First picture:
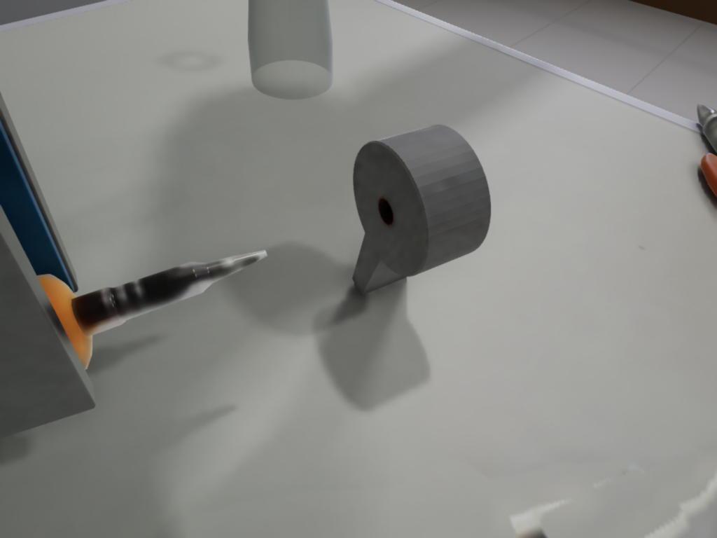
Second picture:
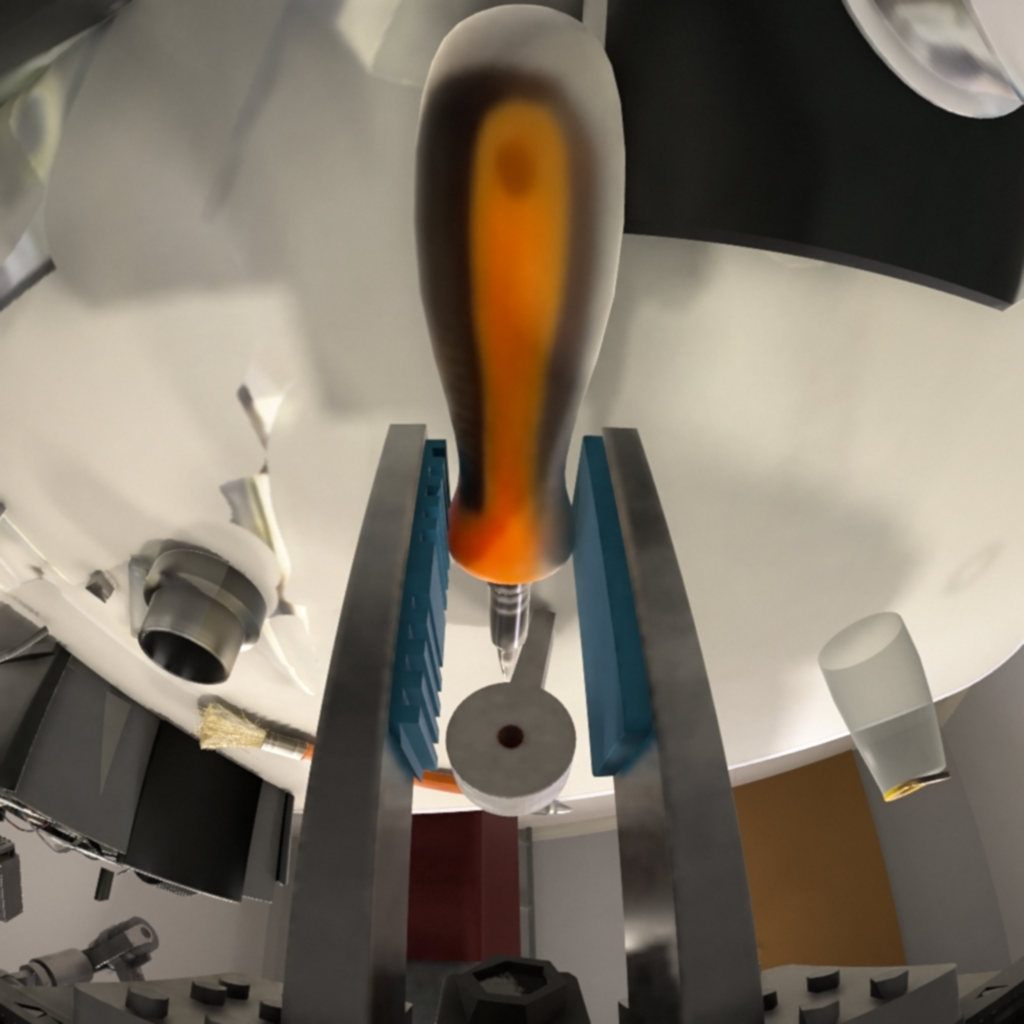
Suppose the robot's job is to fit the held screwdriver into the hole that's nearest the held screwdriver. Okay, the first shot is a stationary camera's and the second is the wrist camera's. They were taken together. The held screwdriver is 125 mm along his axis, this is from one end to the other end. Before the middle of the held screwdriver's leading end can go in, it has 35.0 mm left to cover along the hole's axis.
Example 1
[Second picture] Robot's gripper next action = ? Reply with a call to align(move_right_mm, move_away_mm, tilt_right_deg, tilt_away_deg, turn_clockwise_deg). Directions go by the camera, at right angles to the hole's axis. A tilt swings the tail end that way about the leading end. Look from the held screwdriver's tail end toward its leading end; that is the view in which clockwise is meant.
align(0.4, 0.1, -2, -3, 0)
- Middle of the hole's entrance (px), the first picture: (385, 211)
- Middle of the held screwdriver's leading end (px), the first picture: (266, 253)
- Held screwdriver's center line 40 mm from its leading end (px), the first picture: (94, 312)
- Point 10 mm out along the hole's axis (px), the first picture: (353, 222)
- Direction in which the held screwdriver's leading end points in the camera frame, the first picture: [0.89, -0.34, 0.30]
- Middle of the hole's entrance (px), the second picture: (510, 736)
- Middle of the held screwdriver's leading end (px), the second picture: (507, 678)
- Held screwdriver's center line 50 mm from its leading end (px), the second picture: (510, 517)
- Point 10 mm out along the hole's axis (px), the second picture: (510, 722)
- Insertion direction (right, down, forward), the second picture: [0.01, 0.74, 0.67]
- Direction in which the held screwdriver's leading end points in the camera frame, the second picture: [-0.02, 0.77, 0.64]
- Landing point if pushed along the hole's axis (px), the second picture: (509, 736)
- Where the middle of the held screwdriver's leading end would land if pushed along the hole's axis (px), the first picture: (386, 212)

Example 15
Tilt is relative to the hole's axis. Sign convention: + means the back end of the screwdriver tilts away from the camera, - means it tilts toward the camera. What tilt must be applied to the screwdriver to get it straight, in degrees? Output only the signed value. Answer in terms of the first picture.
-3.1

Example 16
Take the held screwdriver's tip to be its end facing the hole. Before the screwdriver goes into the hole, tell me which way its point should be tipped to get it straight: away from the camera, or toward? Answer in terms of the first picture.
Away
